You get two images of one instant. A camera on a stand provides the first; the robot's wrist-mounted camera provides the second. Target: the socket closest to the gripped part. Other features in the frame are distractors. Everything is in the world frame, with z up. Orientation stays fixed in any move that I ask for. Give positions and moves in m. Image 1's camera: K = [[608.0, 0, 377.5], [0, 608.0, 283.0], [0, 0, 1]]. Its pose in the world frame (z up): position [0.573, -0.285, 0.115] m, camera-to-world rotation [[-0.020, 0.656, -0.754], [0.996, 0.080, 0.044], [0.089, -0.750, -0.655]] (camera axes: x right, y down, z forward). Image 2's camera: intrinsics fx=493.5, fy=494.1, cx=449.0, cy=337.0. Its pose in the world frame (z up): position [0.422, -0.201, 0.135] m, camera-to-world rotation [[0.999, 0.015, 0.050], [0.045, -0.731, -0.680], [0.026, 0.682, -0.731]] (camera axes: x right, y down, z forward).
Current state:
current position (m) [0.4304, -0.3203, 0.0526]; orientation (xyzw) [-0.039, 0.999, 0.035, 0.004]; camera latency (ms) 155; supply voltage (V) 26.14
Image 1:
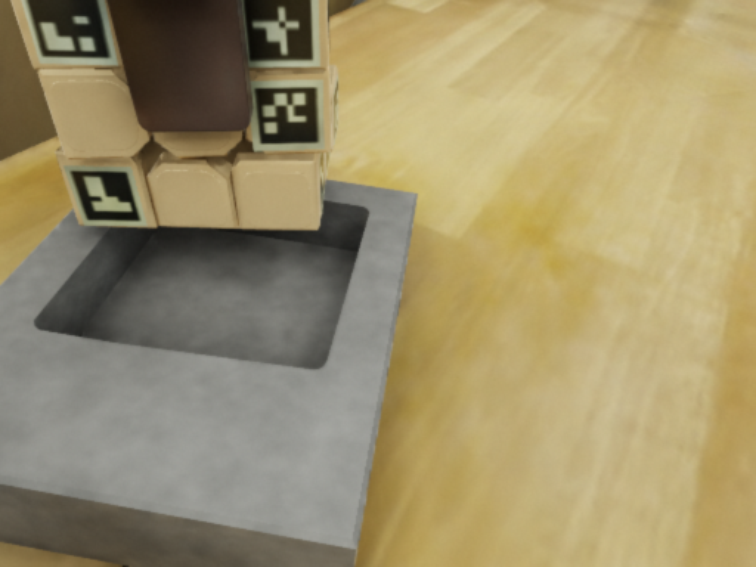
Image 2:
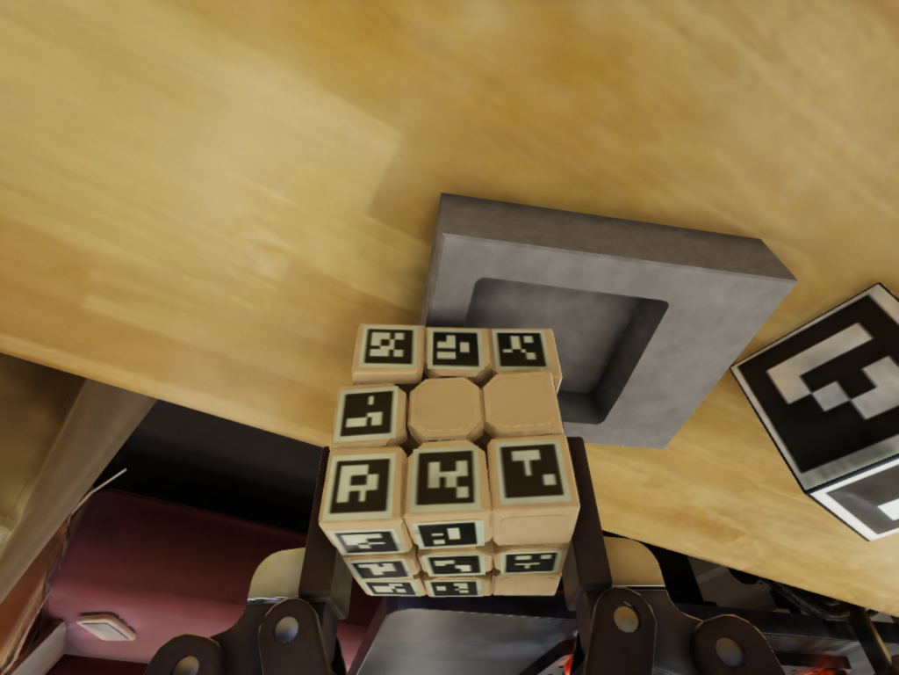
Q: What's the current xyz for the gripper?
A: [0.4304, -0.3203, 0.0526]
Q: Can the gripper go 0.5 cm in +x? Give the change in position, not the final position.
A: [0.0050, 0.0000, 0.0000]
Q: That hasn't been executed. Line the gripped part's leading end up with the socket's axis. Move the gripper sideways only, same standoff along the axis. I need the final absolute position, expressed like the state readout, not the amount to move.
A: [0.4612, -0.3141, 0.0526]
